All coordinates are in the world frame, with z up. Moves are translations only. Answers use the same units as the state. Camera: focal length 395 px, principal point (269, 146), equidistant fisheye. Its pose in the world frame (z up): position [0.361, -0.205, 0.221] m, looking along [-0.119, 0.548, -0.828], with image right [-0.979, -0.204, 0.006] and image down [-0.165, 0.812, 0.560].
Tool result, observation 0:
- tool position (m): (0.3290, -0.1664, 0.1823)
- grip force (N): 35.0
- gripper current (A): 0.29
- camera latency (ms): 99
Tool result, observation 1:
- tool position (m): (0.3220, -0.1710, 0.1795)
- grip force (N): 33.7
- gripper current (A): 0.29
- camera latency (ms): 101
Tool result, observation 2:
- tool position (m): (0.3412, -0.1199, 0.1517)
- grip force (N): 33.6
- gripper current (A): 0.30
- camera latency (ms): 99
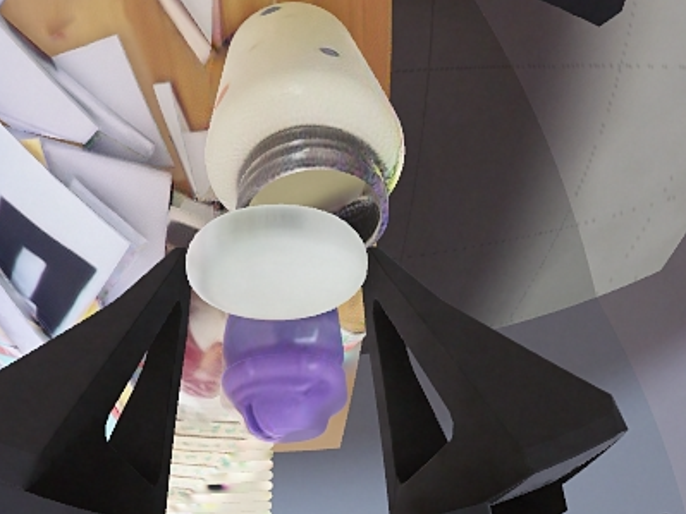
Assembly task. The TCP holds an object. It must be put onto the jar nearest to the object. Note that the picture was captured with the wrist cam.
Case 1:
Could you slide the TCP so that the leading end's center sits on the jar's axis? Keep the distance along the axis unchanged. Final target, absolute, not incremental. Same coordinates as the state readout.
(0.3295, -0.1221, 0.1517)
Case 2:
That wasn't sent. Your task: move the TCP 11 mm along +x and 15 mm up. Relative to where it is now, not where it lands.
(0.0110, 0.0000, 0.0150)
